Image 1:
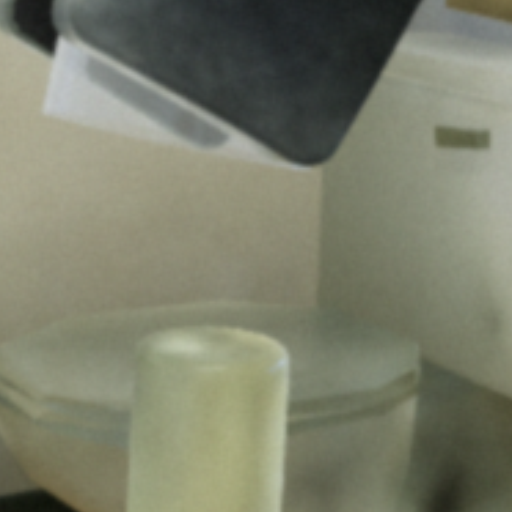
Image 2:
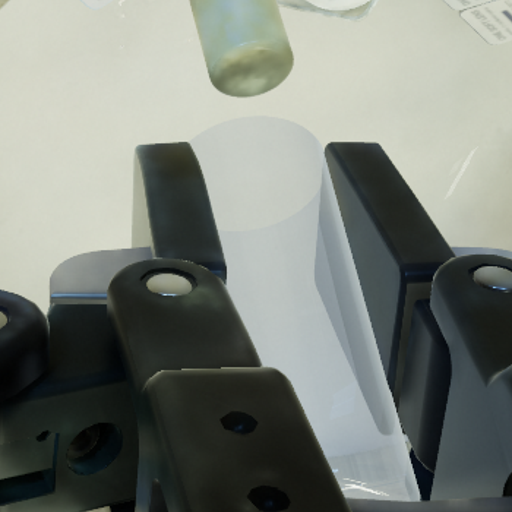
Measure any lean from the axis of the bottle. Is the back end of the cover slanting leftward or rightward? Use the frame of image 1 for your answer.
It slants rightward.
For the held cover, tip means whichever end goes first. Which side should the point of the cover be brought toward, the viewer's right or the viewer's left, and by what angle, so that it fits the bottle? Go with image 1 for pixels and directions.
The viewer's right, 9°
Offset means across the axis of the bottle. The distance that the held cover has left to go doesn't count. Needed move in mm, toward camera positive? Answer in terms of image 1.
2.9 mm
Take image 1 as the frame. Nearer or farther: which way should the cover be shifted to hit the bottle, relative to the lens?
Nearer
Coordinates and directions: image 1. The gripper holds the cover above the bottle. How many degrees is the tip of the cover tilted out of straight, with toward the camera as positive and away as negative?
+7°
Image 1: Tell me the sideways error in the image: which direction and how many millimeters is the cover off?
Left, 3.6 mm
